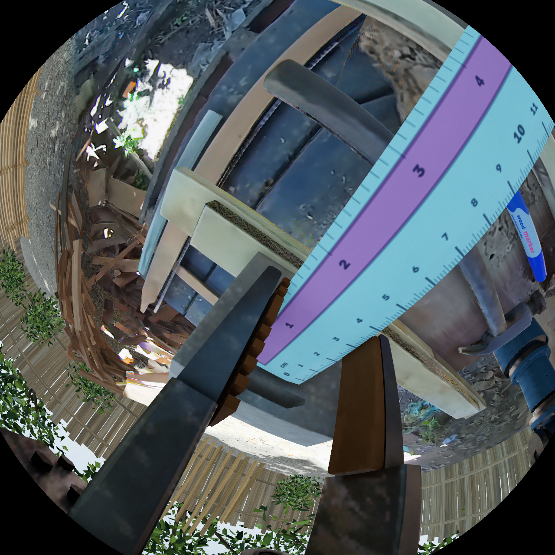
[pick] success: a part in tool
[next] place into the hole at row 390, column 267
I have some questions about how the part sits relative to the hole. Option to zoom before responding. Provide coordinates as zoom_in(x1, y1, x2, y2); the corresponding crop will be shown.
zoom_in(160, 160, 500, 500)
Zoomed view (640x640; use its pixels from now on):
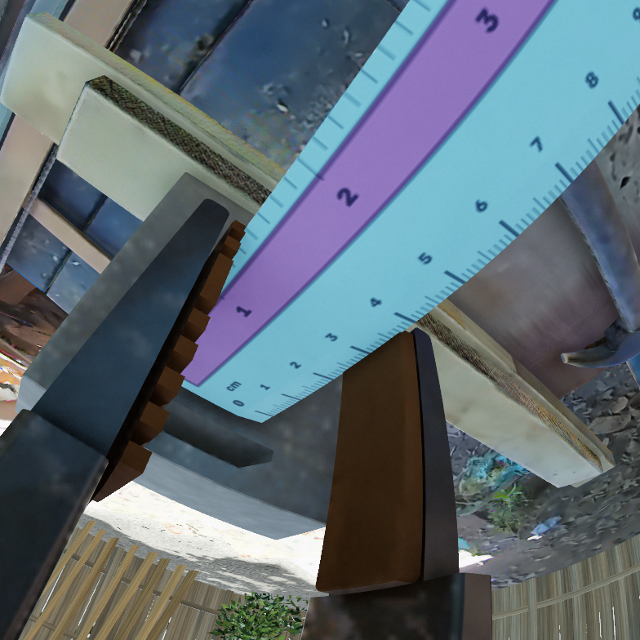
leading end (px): (204,394)
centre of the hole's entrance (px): (202,433)
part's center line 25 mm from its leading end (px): (266,343)
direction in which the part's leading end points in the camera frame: [-0.44, 0.65, 0.62]
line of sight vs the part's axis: 32.3°
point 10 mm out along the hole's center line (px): (224,416)
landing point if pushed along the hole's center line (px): (198,400)

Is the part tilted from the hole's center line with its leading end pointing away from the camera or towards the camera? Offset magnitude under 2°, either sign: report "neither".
away

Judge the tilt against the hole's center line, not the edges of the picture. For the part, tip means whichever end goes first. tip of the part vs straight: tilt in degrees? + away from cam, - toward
+4.3°

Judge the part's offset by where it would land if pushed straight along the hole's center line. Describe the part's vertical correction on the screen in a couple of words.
Move it down

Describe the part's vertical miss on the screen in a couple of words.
Too far up

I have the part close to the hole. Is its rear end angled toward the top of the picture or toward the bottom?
Bottom

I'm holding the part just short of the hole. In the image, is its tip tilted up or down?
Up

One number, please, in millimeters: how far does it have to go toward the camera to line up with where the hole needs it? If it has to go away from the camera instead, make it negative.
+4.8 mm

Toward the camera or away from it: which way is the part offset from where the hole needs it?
Away
